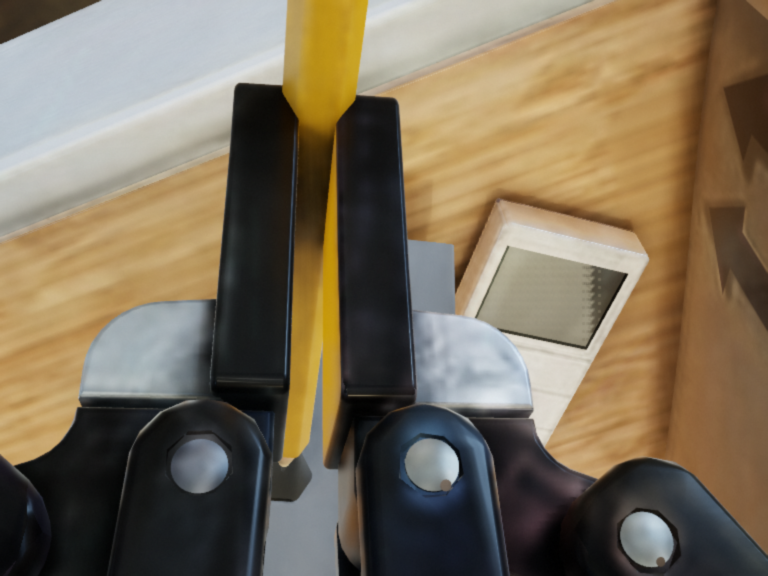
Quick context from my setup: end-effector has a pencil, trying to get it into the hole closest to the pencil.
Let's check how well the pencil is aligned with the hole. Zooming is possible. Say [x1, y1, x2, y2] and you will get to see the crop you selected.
[200, 360, 390, 550]
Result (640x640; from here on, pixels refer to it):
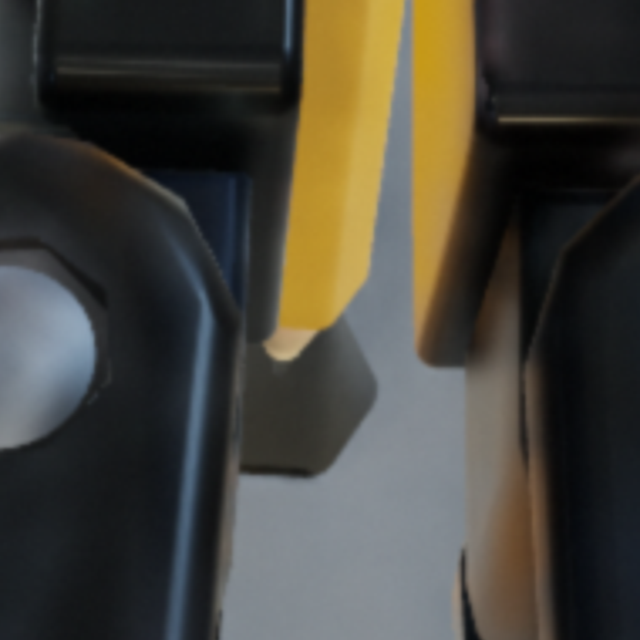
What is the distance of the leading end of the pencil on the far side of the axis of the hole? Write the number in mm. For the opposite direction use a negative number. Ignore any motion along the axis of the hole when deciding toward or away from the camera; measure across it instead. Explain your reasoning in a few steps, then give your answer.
Leading end at [280, 372], hole at [275, 384]
Gap along the axis ≈ 8.6 mm
Pushed straight in, it lands at [274, 432]
Its miss has a component of 48.2 px to the near side
Scale that way ≈ 16.41 px/mm
Offset = 48.2 / 16.41 = 2.9 mm
Answer: -2.9
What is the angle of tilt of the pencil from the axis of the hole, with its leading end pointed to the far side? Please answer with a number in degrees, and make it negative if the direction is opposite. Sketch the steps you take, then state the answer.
If it were straight, the pencil would be seen about 23° from end-on
It's seen about 27° from end-on
Its back end leans 27 - 23 = 4° to the far side, so its leading end points to the near side
Answer: -4
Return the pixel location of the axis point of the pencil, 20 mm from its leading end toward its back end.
[299, 184]
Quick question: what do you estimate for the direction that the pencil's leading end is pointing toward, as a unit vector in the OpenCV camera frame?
[-0.13, 0.63, 0.77]
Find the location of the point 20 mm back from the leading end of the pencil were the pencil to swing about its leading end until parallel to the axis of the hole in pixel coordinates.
[296, 211]
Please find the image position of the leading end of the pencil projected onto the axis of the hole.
[281, 323]
